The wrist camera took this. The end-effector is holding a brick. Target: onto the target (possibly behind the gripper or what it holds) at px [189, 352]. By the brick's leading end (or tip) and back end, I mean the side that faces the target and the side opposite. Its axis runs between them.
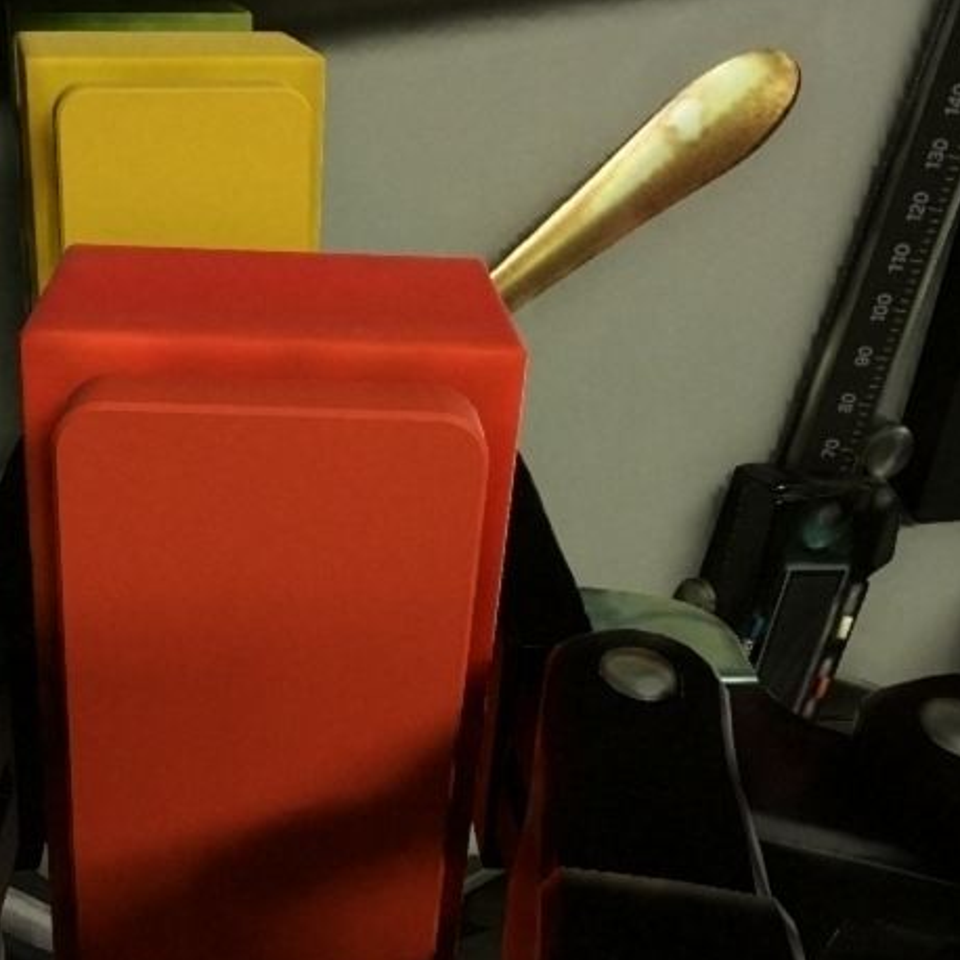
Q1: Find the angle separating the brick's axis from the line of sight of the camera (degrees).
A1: 34

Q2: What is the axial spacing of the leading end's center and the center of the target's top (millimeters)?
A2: 39

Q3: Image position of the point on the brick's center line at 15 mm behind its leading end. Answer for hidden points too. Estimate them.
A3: (262, 713)

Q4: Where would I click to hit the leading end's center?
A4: (266, 601)

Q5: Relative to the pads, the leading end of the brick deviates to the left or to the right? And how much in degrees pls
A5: 1 degree right

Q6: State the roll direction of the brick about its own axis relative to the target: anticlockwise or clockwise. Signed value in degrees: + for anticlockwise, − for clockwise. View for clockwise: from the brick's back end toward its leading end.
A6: 0

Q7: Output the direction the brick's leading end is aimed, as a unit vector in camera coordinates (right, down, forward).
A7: [-0.03, -0.40, 0.92]

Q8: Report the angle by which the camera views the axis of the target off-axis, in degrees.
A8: 24

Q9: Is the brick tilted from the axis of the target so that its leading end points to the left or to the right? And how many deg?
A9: 13 degrees right

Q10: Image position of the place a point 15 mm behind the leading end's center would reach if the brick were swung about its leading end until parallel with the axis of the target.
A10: (309, 709)

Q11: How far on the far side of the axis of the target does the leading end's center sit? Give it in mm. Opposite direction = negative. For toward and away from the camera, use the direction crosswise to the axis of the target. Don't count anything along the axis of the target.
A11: 7

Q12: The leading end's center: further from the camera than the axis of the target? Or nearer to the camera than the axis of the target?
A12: further

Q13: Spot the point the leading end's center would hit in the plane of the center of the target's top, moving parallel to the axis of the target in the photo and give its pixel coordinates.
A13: (192, 415)

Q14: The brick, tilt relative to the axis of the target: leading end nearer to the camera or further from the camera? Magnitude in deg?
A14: 5 degrees further

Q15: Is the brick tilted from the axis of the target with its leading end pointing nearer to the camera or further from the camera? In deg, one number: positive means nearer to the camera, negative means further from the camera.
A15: -5

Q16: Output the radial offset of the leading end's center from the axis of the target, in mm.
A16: 8
